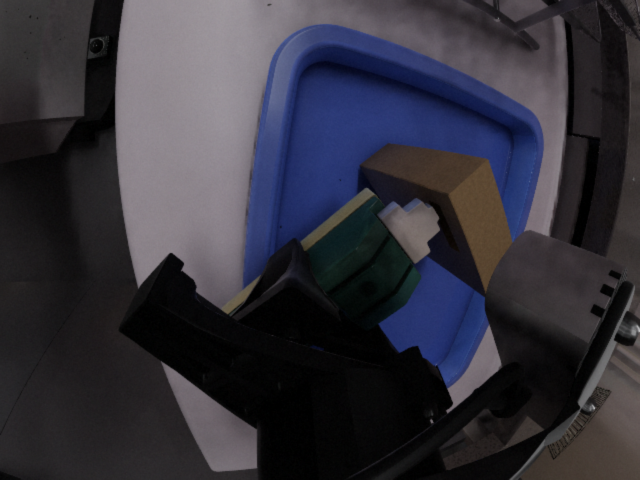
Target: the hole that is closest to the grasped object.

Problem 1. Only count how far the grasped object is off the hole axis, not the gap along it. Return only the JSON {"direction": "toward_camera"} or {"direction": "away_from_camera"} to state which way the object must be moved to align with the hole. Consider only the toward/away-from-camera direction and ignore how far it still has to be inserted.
{"direction": "away_from_camera"}
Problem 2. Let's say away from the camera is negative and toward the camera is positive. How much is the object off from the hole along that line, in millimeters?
+10.3 mm
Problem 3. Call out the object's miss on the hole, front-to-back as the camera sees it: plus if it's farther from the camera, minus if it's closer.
-10.3 mm
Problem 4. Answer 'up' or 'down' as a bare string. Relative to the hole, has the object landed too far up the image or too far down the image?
up
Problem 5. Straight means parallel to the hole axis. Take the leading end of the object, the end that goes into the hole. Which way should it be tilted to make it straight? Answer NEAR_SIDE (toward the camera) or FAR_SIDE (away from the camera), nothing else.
FAR_SIDE
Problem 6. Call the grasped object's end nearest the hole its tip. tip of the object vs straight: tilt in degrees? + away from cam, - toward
-10°
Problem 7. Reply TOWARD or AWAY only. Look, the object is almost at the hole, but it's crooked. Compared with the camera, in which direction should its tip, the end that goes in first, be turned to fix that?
AWAY
